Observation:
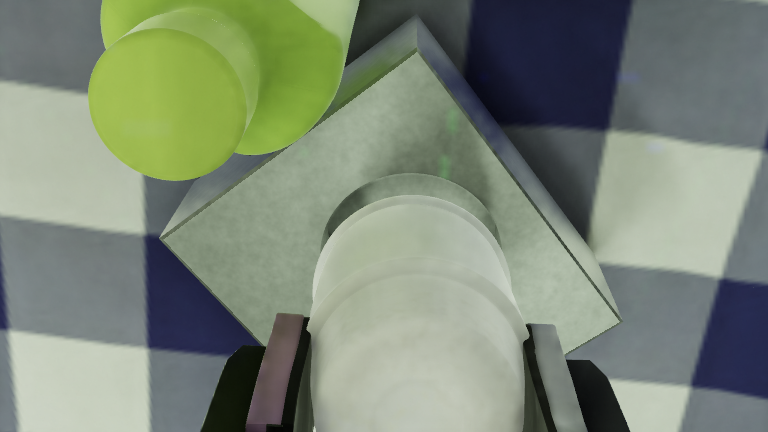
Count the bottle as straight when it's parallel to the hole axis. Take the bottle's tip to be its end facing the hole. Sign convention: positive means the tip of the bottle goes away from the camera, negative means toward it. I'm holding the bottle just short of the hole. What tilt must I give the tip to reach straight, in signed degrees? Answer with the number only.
-13.9
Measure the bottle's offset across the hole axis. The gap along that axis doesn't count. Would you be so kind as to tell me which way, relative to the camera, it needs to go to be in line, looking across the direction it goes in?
Away from the camera
